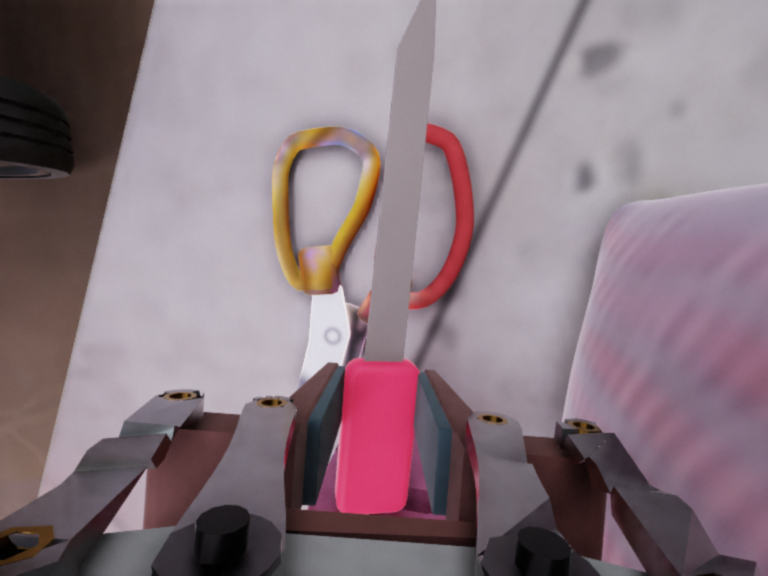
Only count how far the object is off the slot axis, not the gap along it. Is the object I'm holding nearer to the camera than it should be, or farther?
It's nearer than it should be.

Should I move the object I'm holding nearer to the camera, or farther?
I should move it farther.

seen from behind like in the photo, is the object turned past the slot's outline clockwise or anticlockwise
anticlockwise

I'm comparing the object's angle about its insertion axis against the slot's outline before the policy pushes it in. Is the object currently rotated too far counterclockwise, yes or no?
Yes.

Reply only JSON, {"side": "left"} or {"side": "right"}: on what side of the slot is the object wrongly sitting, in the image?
{"side": "left"}

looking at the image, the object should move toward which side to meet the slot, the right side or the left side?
the right side

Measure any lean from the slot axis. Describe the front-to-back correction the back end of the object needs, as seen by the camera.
Leaning toward the camera

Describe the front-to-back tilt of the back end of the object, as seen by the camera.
Leaning away from the camera

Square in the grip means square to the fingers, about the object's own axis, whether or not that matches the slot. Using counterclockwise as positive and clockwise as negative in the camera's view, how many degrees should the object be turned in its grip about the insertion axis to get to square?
-13°

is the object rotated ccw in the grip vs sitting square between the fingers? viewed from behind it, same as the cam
yes

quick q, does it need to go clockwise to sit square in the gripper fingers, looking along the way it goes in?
yes
